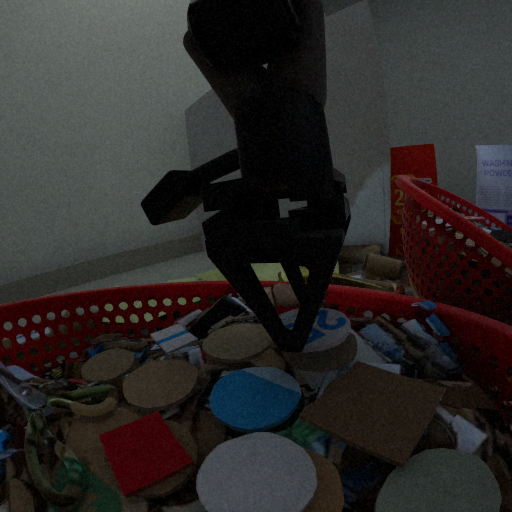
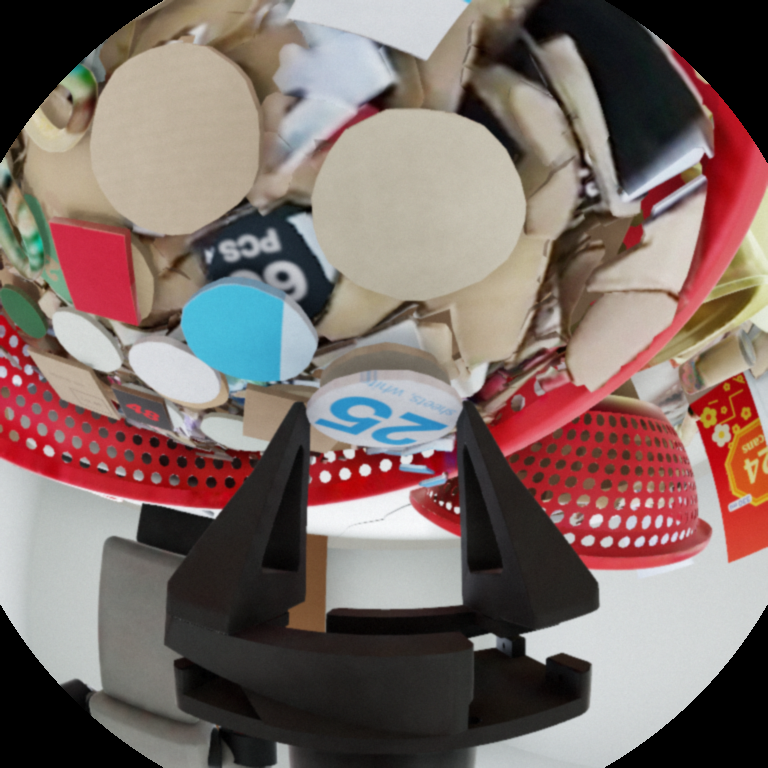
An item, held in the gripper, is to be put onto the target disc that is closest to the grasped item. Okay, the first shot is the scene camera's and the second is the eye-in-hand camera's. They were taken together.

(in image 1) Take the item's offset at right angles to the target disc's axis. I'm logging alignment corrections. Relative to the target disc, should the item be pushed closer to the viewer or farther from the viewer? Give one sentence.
It should be pushed closer to the viewer.

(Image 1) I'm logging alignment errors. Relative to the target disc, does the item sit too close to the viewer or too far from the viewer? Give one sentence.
It sits too far from the viewer.

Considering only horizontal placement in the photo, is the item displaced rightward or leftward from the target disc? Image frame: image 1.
It's displaced leftward.
